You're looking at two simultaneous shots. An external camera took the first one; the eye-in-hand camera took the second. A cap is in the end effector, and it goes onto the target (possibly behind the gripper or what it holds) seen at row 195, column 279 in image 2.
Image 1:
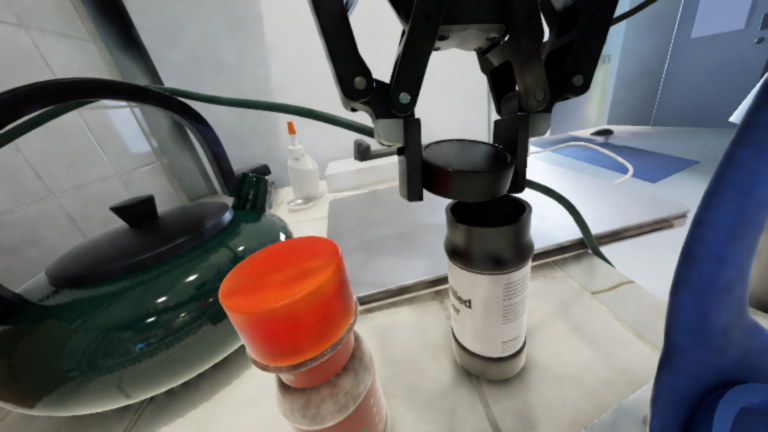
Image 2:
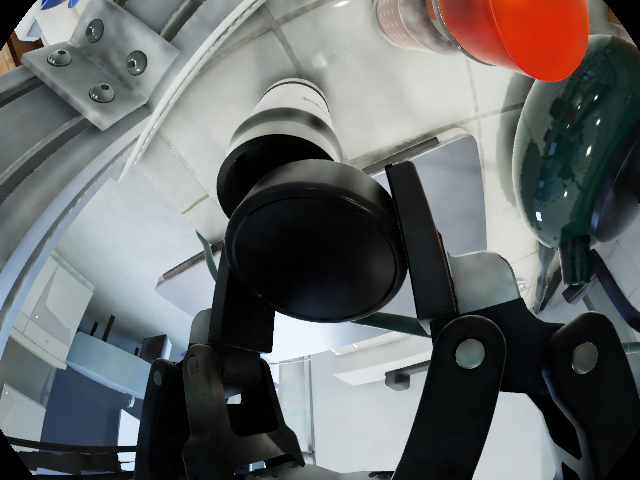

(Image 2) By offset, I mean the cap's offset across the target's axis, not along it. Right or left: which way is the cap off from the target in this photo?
It's off to the right.
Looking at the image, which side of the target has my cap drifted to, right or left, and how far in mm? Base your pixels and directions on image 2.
Right, 12.4 mm
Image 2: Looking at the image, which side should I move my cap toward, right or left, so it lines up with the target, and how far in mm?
Left, 12.4 mm
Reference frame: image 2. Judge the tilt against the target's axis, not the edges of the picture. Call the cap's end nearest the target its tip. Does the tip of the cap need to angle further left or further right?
Further left
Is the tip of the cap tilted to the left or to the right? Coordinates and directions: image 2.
The tip is tilted to the right.
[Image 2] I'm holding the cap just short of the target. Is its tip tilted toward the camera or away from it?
Away from the camera.
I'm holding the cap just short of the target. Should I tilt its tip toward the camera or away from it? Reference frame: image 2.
Toward the camera.
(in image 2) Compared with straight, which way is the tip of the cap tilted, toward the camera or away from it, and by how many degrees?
Away from the camera, 4°
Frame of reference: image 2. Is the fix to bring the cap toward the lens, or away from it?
Toward the lens, 3.6 mm.
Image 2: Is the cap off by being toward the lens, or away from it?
Away from the lens, 3.6 mm.
